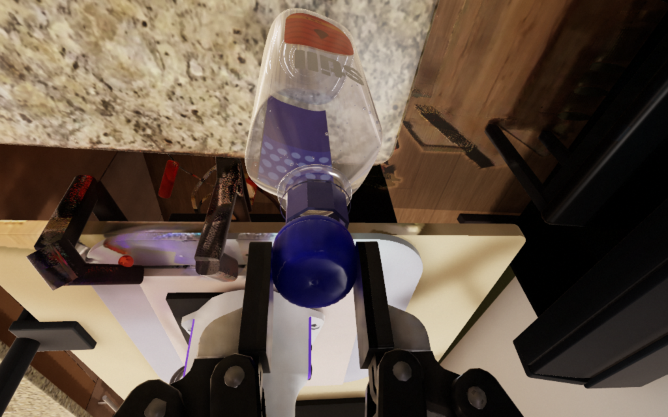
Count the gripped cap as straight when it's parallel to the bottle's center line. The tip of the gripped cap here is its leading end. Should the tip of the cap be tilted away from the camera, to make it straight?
No
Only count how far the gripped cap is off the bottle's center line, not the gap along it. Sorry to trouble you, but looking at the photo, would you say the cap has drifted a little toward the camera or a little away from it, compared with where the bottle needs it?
away
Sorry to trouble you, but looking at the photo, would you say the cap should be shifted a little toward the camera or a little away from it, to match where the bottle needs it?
toward
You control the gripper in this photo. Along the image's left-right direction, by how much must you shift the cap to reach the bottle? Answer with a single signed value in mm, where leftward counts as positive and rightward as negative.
-1.6 mm
